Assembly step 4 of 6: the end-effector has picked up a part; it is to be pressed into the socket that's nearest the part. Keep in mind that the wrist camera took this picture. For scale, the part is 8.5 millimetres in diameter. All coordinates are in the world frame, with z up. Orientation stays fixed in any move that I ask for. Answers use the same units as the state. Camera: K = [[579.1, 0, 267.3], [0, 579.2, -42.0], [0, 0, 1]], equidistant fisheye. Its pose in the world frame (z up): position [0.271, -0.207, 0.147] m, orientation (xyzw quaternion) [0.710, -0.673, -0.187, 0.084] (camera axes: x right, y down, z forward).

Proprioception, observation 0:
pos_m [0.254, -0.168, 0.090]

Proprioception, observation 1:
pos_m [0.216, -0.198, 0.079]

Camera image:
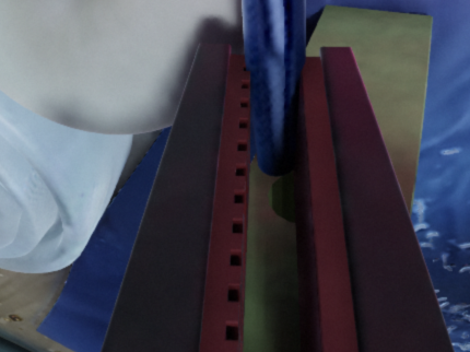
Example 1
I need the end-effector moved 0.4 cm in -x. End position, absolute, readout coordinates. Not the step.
[0.212, -0.198, 0.079]
